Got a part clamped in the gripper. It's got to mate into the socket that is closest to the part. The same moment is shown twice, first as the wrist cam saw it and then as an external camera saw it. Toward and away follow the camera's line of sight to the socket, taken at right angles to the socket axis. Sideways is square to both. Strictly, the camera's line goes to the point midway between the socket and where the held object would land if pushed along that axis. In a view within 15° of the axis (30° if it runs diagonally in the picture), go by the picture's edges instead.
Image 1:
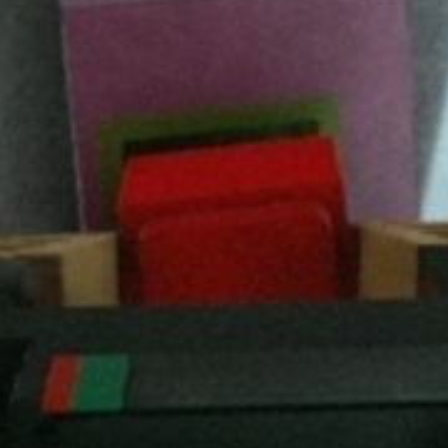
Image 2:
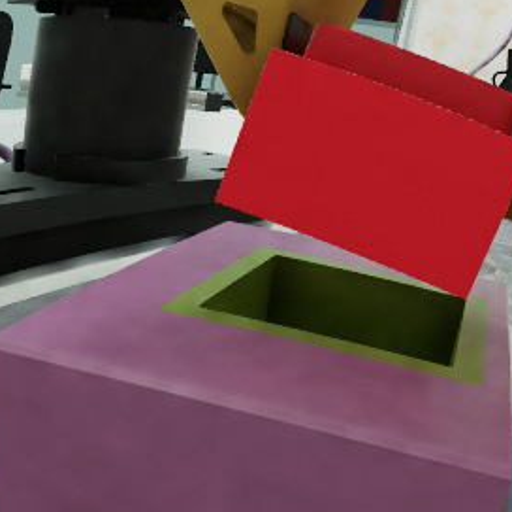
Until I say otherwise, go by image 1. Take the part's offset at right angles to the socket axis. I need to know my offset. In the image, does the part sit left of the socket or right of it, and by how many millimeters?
Right of it, 0.8 mm

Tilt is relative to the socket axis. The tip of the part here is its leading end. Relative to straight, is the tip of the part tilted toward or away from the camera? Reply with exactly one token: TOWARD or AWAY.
TOWARD

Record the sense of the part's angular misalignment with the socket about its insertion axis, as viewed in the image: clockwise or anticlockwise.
anticlockwise

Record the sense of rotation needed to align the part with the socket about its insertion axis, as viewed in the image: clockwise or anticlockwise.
clockwise

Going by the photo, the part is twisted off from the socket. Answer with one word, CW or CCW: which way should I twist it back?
CW

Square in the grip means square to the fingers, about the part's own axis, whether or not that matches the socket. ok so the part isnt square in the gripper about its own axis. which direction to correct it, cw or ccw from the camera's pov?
cw

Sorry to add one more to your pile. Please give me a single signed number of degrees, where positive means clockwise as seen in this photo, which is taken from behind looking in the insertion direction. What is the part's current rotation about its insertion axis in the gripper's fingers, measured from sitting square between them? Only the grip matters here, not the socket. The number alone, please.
-6

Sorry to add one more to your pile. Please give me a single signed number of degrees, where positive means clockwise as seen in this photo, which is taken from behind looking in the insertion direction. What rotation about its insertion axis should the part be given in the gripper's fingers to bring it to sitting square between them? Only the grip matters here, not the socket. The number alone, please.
6

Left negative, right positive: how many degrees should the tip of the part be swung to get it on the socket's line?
-11°

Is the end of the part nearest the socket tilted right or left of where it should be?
right
